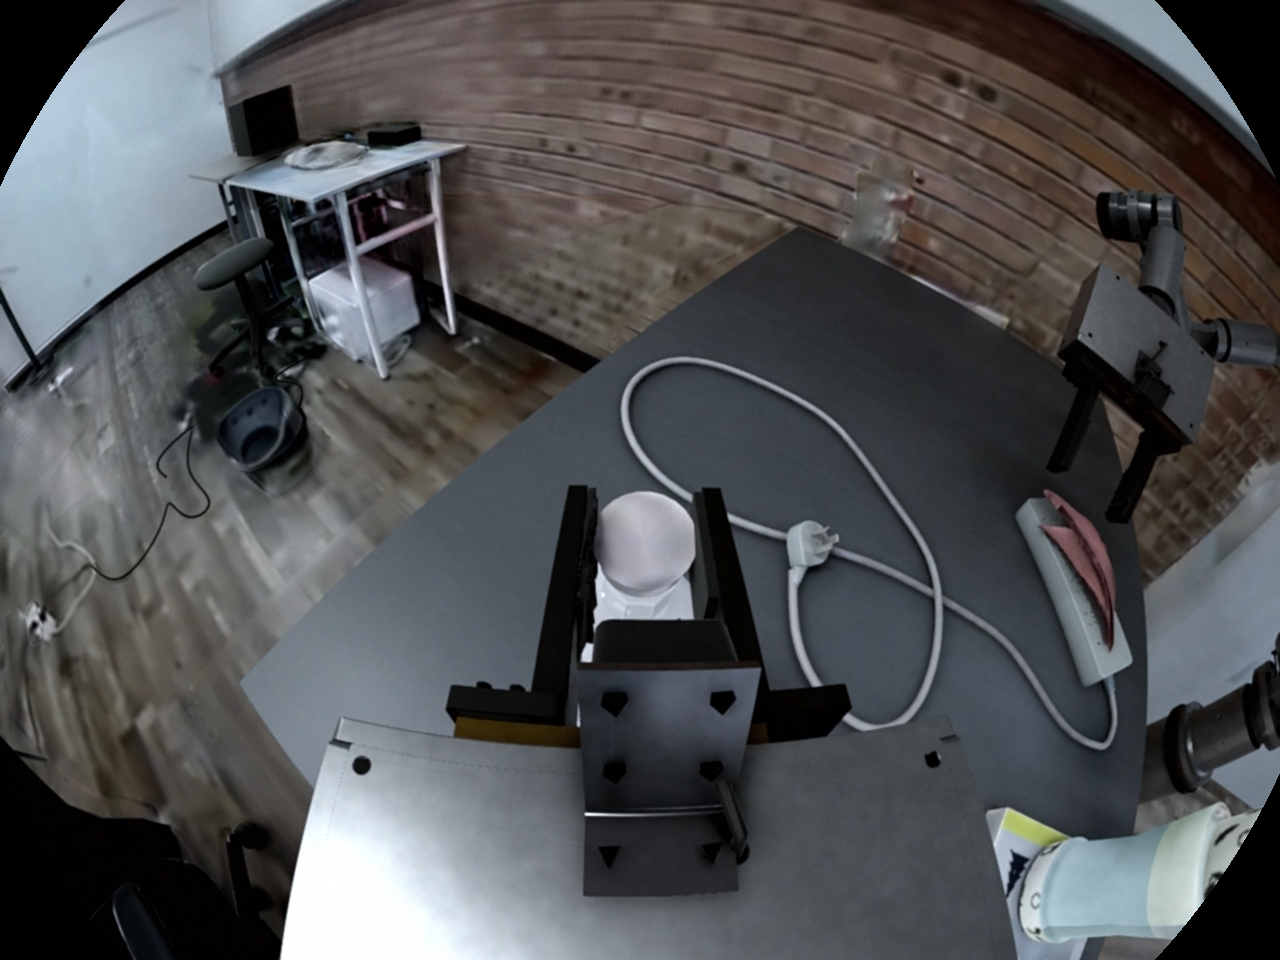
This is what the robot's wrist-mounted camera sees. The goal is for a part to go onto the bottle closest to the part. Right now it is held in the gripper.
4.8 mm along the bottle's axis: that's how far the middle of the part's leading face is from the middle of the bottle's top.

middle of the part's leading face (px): (642, 555)
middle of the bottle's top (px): (640, 574)
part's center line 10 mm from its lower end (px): (643, 545)
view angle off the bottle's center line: 28°
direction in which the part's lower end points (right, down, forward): [-0.04, 0.47, 0.88]
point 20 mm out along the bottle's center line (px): (645, 545)
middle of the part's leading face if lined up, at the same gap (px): (641, 568)
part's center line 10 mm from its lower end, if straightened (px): (645, 540)
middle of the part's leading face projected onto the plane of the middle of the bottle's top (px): (641, 561)

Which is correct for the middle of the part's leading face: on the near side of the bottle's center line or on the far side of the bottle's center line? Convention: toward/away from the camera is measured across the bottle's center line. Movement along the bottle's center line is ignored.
far side

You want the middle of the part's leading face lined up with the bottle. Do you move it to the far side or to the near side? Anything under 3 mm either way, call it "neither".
near side

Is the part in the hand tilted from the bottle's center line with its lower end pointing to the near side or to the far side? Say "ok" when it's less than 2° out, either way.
far side
